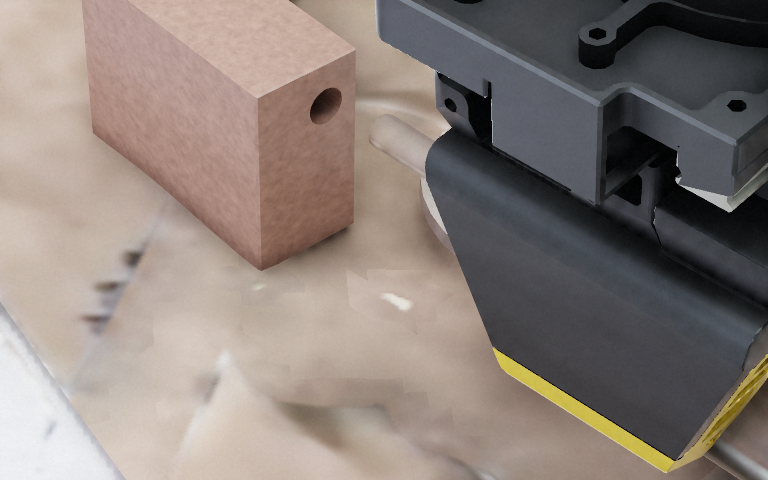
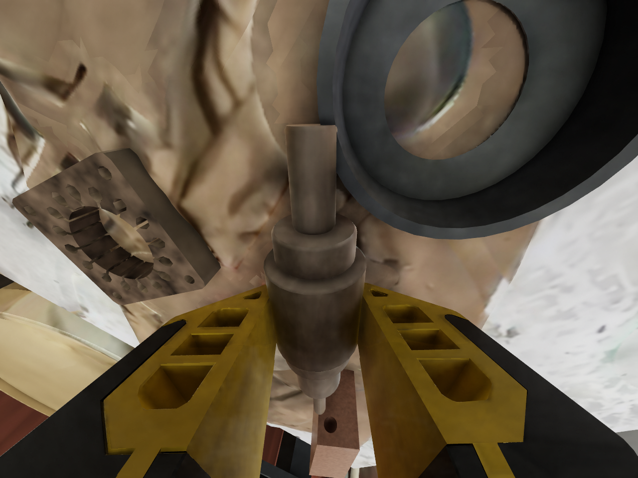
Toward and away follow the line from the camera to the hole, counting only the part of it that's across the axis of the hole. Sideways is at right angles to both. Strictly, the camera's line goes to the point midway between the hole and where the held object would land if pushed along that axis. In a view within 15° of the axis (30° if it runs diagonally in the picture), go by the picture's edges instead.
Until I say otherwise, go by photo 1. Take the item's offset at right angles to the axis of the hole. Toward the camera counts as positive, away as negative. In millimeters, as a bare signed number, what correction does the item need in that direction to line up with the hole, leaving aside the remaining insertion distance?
8.2
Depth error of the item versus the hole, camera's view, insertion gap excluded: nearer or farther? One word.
farther
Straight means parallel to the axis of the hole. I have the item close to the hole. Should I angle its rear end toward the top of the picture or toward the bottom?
Bottom
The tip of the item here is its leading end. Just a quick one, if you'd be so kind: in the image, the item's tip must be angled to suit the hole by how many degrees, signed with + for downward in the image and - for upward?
-4°
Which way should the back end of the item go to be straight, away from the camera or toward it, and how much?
Toward the camera, 6 degrees.
